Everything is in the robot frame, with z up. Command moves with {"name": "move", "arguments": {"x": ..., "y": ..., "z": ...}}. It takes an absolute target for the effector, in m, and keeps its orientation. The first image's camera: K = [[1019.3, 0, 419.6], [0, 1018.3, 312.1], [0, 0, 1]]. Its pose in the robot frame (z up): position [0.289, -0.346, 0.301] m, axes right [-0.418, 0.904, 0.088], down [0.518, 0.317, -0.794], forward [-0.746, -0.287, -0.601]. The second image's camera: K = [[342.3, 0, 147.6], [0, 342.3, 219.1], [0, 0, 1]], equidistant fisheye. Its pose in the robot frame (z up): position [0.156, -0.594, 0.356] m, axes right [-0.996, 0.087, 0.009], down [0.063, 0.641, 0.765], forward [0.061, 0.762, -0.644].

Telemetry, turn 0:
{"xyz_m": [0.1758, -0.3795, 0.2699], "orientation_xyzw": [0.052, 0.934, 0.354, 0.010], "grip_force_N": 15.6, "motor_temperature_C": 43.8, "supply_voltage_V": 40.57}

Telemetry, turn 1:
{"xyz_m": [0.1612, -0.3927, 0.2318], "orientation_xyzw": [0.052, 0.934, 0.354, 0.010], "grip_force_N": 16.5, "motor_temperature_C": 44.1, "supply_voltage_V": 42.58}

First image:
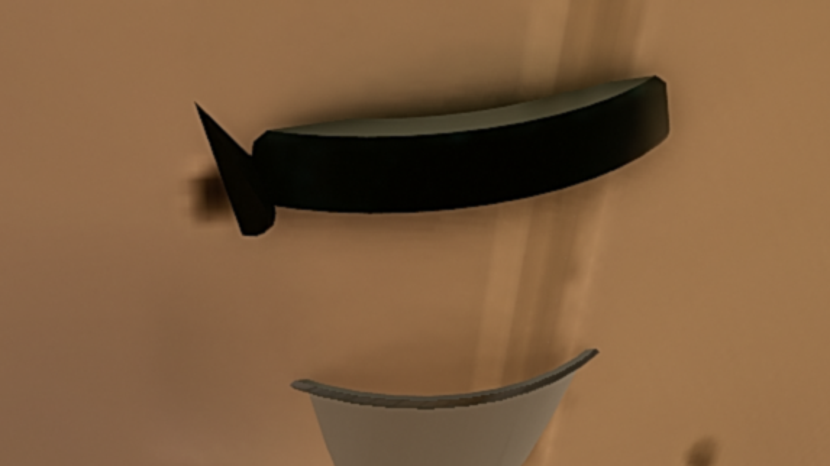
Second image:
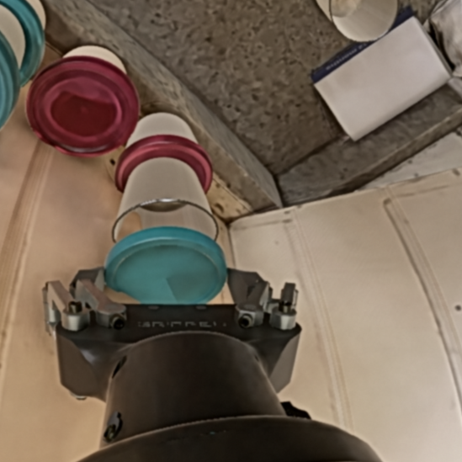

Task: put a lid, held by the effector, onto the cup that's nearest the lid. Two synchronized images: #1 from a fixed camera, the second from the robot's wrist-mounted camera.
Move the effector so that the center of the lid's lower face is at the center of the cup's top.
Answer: {"name": "move", "arguments": {"x": 0.1603, "y": -0.3919, "z": 0.2030}}

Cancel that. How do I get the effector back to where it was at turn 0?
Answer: {"name": "move", "arguments": {"x": 0.1758, "y": -0.3795, "z": 0.2699}}
